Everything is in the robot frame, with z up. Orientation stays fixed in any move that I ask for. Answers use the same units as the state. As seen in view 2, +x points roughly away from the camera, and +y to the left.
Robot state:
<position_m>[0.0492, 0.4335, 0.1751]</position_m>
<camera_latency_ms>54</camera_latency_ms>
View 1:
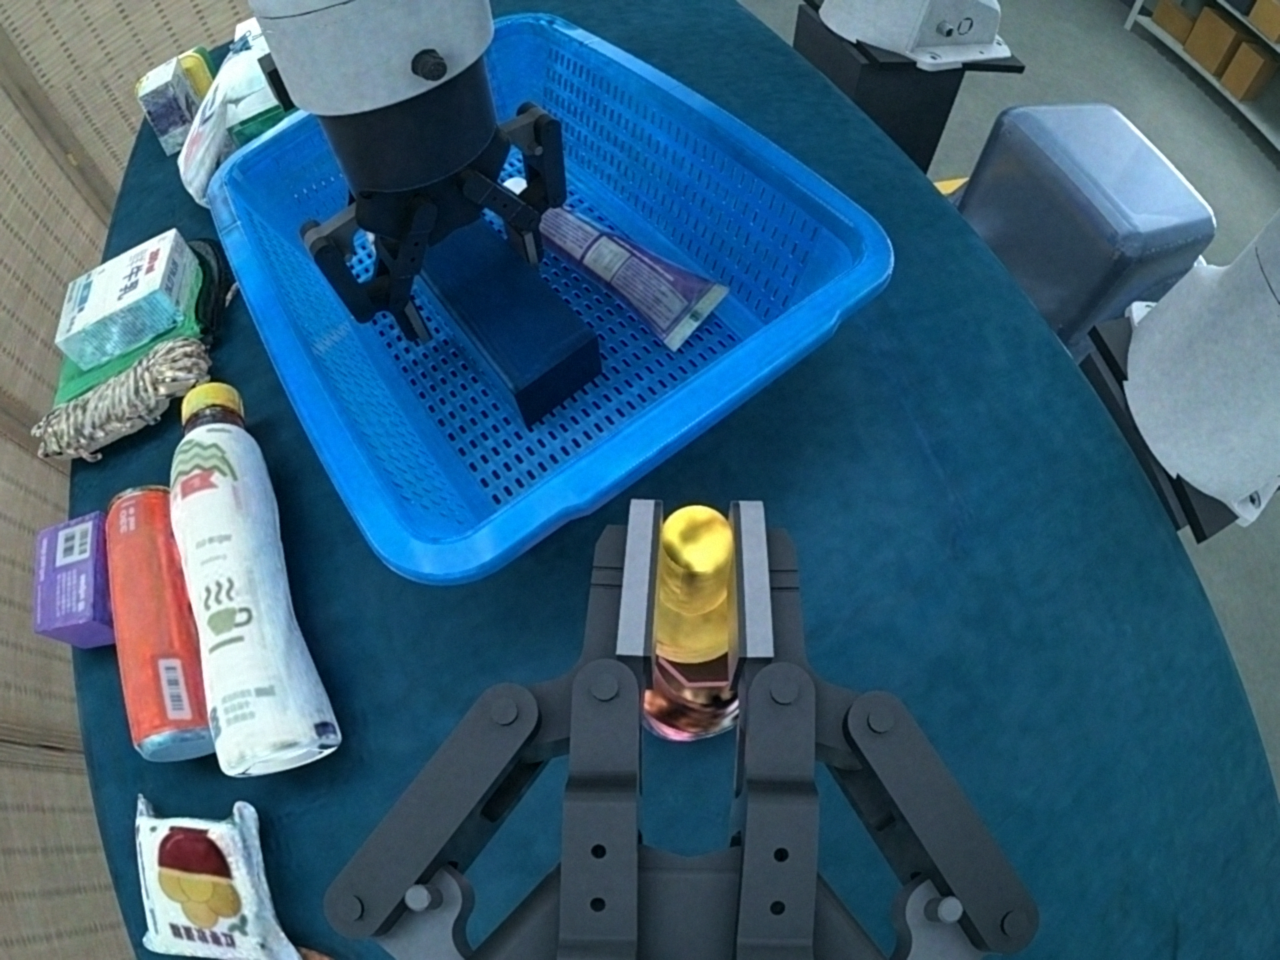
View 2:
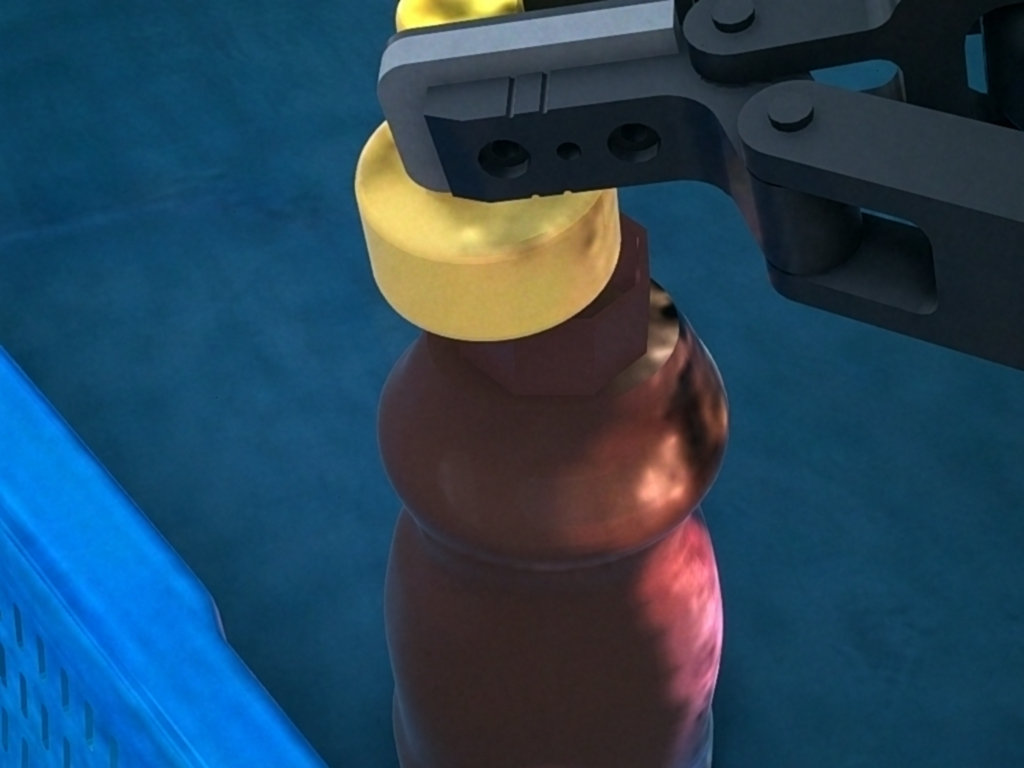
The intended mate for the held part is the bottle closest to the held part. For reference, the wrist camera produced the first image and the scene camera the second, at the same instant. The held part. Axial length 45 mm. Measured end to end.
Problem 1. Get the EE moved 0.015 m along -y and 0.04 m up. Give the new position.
[0.0492, 0.4185, 0.2151]
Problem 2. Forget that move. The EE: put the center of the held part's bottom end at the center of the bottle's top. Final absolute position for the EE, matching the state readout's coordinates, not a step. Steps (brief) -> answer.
Now at [0.0492, 0.4335, 0.1751]
Move by [0.0053, -0.0083, -0.0057]
x: 0.0492 + 0.0053 = 0.0545
y: 0.4335 - 0.0083 = 0.4252
z: 0.1751 - 0.0057 = 0.1694
=> [0.0545, 0.4252, 0.1694]
